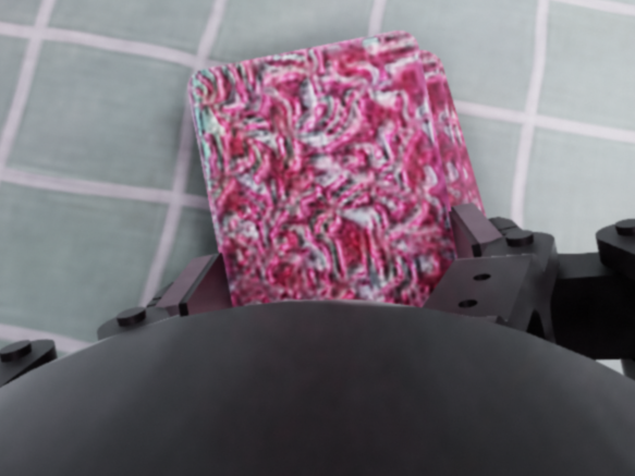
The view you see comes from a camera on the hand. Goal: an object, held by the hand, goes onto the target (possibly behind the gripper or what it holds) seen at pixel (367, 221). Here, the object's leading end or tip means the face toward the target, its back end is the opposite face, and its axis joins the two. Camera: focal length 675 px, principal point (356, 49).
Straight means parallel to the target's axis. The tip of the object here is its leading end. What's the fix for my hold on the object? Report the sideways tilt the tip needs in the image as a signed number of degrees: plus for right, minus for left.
-12°
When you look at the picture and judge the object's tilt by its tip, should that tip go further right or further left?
The tip should go further left.
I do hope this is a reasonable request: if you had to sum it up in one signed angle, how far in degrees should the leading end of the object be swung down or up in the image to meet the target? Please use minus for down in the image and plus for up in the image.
-15°
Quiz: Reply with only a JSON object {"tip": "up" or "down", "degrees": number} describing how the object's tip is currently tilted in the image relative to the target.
{"tip": "up", "degrees": 15}
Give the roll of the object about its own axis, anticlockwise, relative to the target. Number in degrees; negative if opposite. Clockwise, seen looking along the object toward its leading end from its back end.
0
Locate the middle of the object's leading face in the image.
(375, 220)
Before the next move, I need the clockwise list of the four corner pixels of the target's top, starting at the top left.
(234, 81), (435, 46), (510, 370), (289, 423)
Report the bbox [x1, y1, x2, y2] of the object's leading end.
[269, 26, 486, 409]
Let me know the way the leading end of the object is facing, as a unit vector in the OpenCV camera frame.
[0.13, -0.01, 0.99]
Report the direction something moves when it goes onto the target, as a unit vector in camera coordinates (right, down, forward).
[-0.08, 0.24, 0.97]
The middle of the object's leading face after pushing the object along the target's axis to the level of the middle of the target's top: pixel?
(367, 219)
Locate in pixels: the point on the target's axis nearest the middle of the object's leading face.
(376, 221)
